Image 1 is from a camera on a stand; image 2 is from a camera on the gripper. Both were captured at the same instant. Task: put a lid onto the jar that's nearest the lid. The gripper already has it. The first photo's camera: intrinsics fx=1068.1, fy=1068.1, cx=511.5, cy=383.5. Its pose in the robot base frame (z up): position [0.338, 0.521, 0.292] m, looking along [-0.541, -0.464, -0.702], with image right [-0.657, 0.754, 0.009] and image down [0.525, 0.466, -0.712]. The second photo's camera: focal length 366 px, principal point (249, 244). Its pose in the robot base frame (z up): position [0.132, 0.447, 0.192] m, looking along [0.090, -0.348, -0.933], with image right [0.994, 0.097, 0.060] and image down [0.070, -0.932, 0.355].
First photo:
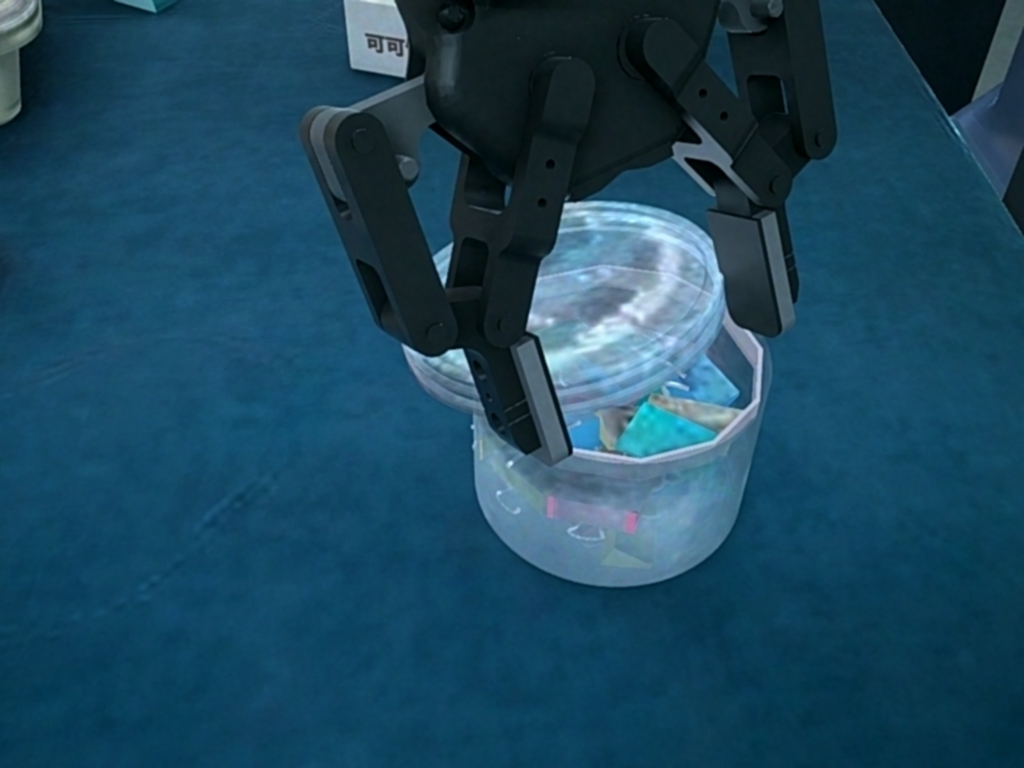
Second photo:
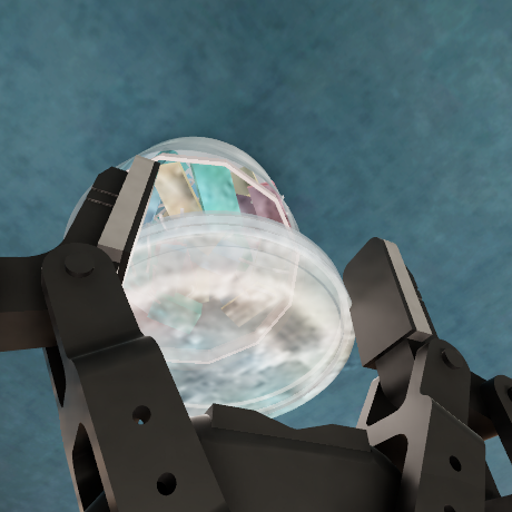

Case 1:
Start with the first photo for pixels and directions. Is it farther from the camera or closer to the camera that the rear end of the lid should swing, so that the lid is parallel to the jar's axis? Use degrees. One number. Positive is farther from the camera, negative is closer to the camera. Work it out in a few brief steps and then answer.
Leading end at (562, 316)
10 mm back along its center line: (557, 289)
If it were straight, that would be at (563, 291)
The difference has a component of 2.0 px farther from the camera
At about 2.07 px/mm, that's 2.0 / 2.07 = 1.0 mm
Its rear end leans asin(1.0 / 10) = 6° that way, so its leading end points closer to the camera
Final answer: -6

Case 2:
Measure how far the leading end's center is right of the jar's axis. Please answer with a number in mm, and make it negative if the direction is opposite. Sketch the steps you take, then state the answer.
Leading end at (562, 316), jar at (620, 353)
Gap along the axis ≈ 16.4 mm
Pushed straight on, it lands at (560, 354)
Its miss has a component of 59.8 px left
Scale that way ≈ 3.08 px/mm
Offset = 59.8 / 3.08 = 19.4 mm
Final answer: -19.4

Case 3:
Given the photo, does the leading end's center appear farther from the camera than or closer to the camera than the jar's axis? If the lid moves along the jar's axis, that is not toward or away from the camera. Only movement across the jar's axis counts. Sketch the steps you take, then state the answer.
The first photo: leading end at (562, 316), jar at (620, 353)
The second photo: leading end at (215, 326), jar at (186, 271)
Let g be the gap along the axis, d the offset away from the first photo's camera, and s the offset to the right in the first photo
s ≈ -19.5 mm
In the first photo it looks 9.9 mm out along the axis: 0.74 g + 0.68 d + 0.03 s = 9.9
In the second photo it looks 15.4 mm across the axis (right is positive): -0.71 d - 0.7 s = 15.4
Solving: g = 16.4 mm, d = -2.5 mm
Final answer: closer

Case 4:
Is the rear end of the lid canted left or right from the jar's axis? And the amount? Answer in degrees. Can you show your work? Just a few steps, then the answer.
Leading end at (562, 316)
10 mm back along its center line: (557, 289)
If it were straight, that would be at (563, 291)
The difference has a component of 7.0 px left
At about 3.24 px/mm, that's 7.0 / 3.24 = 2.2 mm
Its rear end leans asin(2.2 / 10) = 13° that way, so its leading end points right
Final answer: 13° left
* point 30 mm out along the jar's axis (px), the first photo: (628, 282)
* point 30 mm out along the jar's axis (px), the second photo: (177, 310)
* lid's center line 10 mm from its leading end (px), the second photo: (215, 347)
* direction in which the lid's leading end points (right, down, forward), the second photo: [-0.08, -0.56, 0.82]
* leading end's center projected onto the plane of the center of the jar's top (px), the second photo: (216, 304)

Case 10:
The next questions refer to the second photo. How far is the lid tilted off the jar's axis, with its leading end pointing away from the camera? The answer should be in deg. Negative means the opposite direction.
-13

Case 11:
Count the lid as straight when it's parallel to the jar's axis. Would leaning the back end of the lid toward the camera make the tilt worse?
No

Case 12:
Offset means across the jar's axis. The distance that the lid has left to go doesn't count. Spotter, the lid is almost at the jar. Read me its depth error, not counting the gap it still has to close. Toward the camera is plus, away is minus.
-13.7 mm

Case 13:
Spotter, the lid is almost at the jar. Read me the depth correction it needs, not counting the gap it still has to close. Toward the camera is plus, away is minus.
+13.7 mm
